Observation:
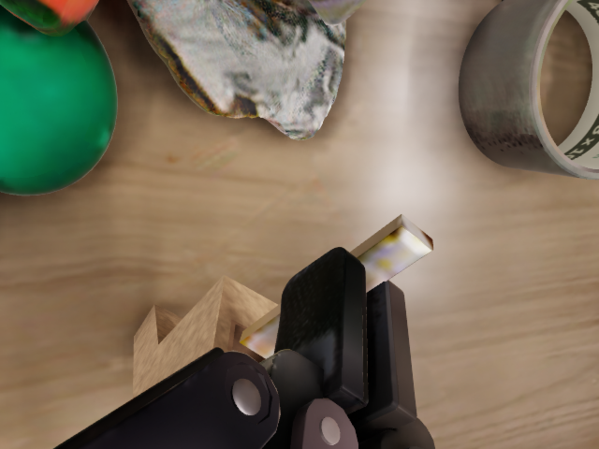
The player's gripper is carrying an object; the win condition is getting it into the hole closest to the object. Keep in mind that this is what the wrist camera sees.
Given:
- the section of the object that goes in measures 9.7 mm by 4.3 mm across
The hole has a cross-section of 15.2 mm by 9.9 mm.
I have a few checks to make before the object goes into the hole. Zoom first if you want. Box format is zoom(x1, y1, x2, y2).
zoom(160, 280, 290, 410)
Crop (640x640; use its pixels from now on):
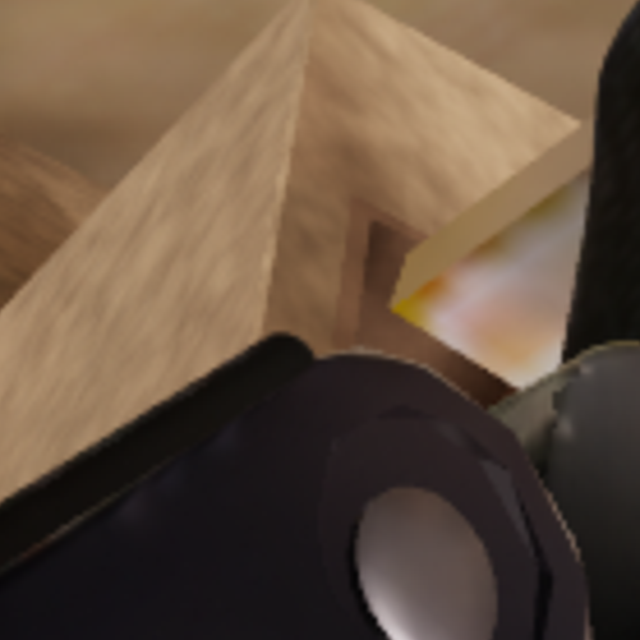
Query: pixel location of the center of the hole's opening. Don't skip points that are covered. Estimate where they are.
[472, 337]
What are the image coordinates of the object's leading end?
[462, 328]
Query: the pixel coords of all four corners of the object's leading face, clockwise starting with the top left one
[407, 253], [534, 345], [517, 405], [387, 311]
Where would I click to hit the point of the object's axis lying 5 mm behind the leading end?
[518, 288]
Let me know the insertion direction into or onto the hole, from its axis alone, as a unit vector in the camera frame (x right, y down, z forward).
[-0.62, 0.64, 0.45]
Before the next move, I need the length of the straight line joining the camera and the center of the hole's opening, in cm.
14.7 cm
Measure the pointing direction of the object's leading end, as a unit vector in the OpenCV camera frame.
[-0.65, 0.56, 0.51]
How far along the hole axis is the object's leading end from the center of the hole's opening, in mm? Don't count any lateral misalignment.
4 mm
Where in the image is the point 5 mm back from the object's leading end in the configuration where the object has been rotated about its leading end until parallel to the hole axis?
[515, 280]
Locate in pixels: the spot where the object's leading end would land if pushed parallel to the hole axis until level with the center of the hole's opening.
[424, 363]
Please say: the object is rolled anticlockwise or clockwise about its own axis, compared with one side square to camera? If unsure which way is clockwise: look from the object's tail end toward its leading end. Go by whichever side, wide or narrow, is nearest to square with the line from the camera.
anticlockwise
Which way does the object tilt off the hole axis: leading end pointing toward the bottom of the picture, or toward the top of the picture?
up
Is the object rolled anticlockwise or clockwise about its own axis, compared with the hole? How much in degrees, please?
clockwise, 9 degrees
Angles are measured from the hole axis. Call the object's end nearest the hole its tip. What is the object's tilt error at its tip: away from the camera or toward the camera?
The tip is off by 3° away from the camera.
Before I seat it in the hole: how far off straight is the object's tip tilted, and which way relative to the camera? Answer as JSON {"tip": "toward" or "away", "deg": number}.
{"tip": "away", "deg": 3}
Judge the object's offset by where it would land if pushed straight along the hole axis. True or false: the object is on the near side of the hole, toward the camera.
True
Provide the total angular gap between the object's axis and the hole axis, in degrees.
6 degrees
